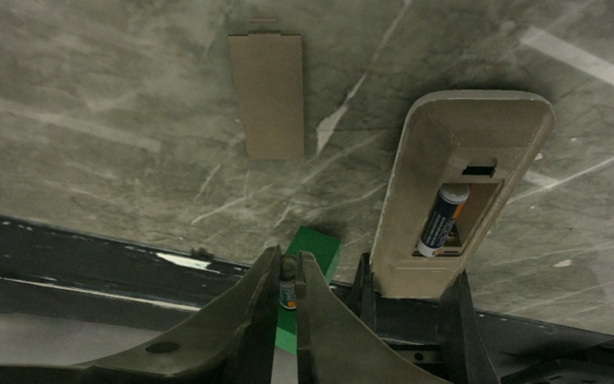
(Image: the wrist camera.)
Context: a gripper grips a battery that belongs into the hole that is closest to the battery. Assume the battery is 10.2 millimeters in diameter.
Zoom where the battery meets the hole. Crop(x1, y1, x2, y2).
crop(240, 230, 340, 330)
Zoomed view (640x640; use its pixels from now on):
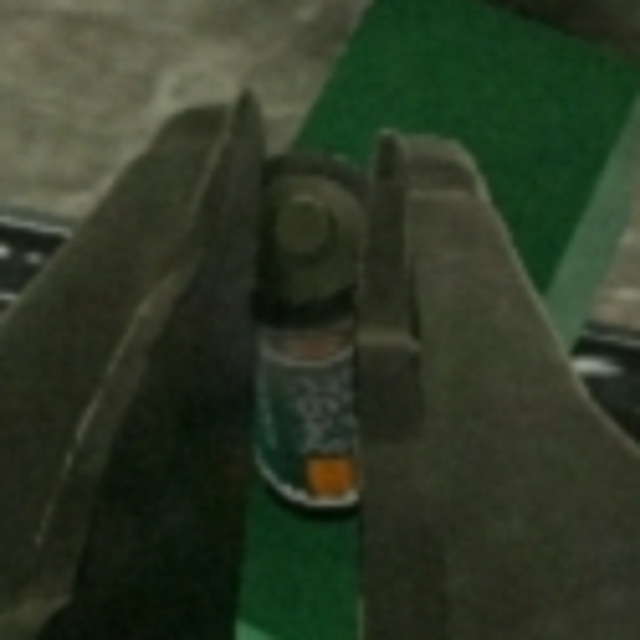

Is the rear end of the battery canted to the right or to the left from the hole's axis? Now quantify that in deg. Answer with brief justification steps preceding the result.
Leading end at [328, 433]
30 mm back along its center line: [311, 303]
If it were straight, that would be at [322, 215]
The difference has a component of 13.1 px to the left
At about 16.79 px/mm, that's 13.1 / 16.79 = 0.8 mm
Its rear end leans asin(0.8 / 30) = 2° that way, so its leading end points to the right
Answer: 2° left

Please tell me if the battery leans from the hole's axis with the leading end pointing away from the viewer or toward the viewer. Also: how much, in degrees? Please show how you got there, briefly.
Leading end at [328, 433]
30 mm back along its center line: [311, 303]
If it were straight, that would be at [322, 215]
The difference has a component of 83.6 px toward the viewer
At about 15.13 px/mm, that's 83.6 / 15.13 = 5.5 mm
Its rear end leans asin(5.5 / 30) = 11° that way, so its leading end points away from the viewer
Answer: 11° away
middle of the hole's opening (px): [328, 447]
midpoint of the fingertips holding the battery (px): [303, 79]
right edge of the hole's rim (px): [405, 444]
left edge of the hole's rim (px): [250, 450]
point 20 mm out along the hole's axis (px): [324, 312]
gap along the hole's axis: 3.2 mm
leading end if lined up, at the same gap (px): [327, 427]
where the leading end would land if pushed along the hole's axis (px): [328, 452]
